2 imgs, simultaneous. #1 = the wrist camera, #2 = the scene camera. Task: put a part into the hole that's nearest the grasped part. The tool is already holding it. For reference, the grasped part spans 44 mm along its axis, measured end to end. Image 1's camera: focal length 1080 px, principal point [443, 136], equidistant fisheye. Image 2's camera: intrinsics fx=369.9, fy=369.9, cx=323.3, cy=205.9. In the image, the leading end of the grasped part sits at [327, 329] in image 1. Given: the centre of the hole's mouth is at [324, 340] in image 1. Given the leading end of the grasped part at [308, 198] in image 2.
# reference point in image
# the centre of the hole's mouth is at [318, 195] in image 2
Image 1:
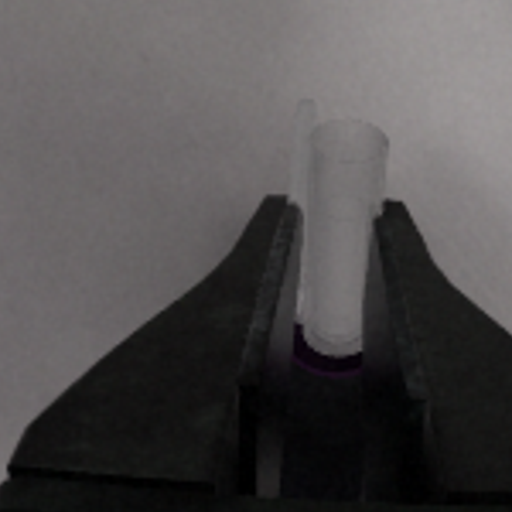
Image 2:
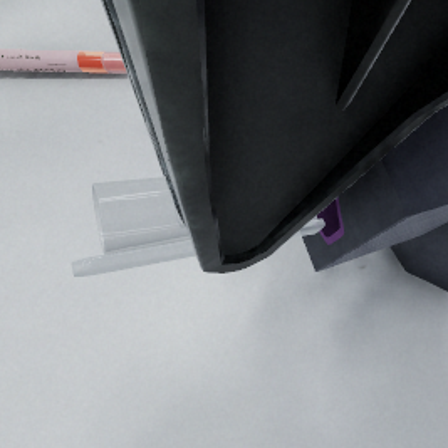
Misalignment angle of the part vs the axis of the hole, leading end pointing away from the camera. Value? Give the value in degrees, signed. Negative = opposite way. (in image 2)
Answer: 3
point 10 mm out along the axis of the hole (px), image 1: [325, 294]
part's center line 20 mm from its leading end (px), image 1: [332, 239]
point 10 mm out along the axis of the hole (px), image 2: [277, 205]
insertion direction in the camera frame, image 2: [0.83, -0.20, 0.52]
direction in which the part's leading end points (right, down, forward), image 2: [0.81, -0.14, 0.56]
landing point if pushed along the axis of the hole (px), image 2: [316, 196]
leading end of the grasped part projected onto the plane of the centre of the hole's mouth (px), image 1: [327, 338]
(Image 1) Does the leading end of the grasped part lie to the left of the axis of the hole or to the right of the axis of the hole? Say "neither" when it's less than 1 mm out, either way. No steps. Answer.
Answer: neither
